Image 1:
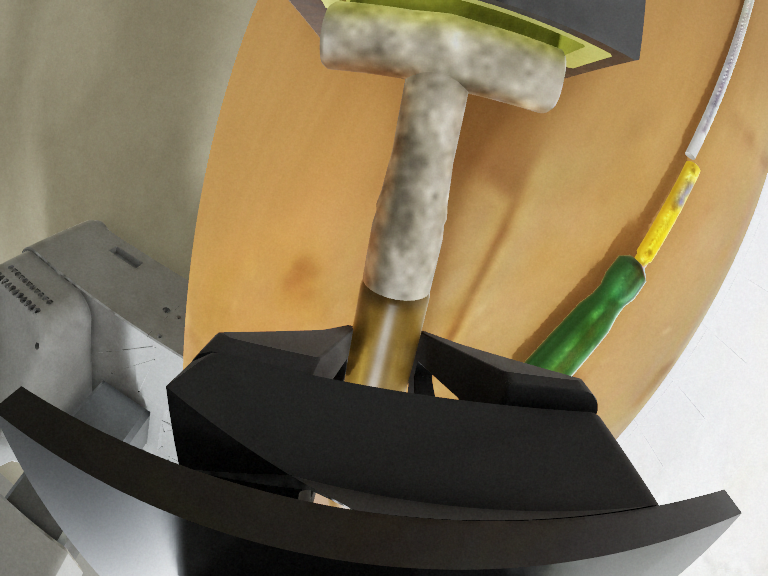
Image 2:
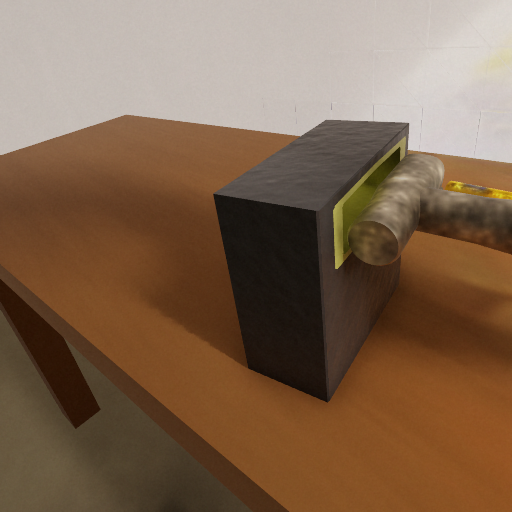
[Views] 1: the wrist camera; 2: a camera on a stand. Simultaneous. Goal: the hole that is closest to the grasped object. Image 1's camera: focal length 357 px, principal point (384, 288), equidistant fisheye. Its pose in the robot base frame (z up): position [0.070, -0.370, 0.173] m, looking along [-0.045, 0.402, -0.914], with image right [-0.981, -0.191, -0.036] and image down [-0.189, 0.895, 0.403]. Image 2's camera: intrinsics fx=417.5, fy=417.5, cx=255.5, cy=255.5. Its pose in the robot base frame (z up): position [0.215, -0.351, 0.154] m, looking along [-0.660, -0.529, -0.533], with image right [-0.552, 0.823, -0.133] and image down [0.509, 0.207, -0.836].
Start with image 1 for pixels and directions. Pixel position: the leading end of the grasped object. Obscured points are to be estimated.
(450, 16)
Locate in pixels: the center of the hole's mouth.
(462, 16)
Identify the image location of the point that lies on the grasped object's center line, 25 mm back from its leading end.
(433, 101)
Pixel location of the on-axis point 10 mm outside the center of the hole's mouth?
(455, 48)
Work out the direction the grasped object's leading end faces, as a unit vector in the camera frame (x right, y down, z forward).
[0.17, -0.87, -0.47]
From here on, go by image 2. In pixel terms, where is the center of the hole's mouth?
(374, 195)
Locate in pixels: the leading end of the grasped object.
(373, 199)
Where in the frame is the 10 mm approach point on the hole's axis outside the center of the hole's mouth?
(398, 198)
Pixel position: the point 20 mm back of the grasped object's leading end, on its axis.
(424, 209)
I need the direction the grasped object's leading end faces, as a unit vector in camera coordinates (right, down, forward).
[-0.84, -0.26, 0.48]
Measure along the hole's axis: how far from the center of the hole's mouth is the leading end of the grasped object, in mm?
0.7 mm
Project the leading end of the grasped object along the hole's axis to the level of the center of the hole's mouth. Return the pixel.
(371, 199)
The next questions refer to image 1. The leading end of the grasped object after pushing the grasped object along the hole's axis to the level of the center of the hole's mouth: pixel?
(450, 14)
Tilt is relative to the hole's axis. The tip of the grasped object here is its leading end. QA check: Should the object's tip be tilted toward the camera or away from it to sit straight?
The tip should be tilted 4° away from the camera.
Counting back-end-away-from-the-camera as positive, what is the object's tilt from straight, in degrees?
4 degrees
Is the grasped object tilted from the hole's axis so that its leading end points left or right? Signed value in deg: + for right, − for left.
-1
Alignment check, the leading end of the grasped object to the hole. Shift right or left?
right
